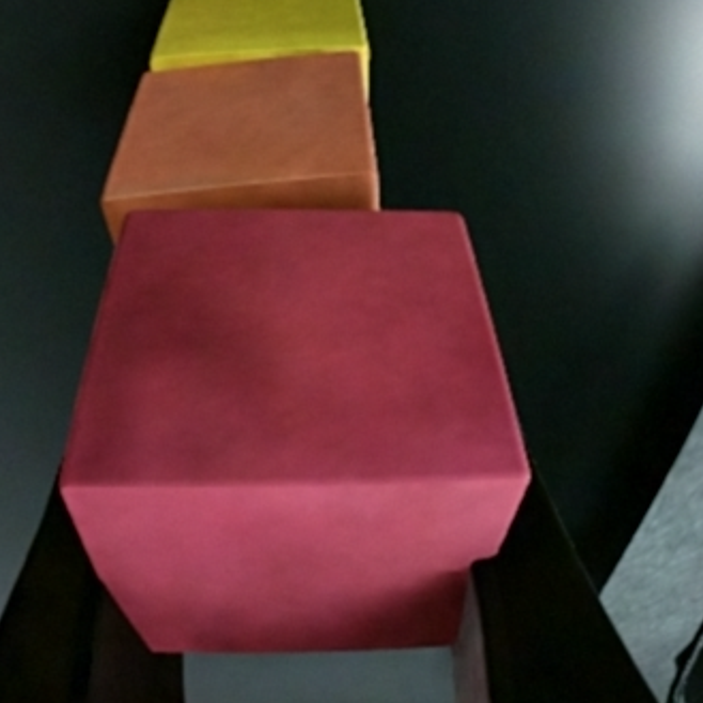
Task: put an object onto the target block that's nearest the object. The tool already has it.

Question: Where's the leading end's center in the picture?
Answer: (292, 321)
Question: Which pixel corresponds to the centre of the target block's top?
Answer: (254, 291)
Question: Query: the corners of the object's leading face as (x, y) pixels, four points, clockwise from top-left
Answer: (123, 205), (463, 209), (423, 411), (159, 410)
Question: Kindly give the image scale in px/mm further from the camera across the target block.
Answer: 5.4
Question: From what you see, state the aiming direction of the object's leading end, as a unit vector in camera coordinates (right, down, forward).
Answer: [-0.05, -0.72, 0.69]
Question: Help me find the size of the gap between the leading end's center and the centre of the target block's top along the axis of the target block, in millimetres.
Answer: 11.1 mm
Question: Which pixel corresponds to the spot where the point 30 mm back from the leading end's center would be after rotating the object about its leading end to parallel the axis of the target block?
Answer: (295, 544)
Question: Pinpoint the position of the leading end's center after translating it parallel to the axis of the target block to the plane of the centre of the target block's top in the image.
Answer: (291, 261)
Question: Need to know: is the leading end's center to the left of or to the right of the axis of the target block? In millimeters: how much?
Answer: right, 4.9 mm
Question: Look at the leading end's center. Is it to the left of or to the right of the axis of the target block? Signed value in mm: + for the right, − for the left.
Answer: +4.9
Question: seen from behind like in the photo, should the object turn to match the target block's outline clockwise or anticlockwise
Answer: anticlockwise
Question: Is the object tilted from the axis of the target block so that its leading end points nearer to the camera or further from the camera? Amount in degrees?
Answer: 0°
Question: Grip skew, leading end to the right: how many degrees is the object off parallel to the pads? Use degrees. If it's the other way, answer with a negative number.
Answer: 0
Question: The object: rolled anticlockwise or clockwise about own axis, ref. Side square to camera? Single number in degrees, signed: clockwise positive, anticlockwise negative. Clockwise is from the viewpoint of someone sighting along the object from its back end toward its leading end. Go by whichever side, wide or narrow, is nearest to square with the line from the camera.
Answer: 0
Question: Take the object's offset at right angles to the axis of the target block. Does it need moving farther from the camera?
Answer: Yes.
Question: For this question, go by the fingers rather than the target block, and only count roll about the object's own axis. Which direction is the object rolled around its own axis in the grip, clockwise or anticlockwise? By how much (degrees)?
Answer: clockwise, 7°
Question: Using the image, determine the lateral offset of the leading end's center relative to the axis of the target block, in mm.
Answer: 7.3 mm
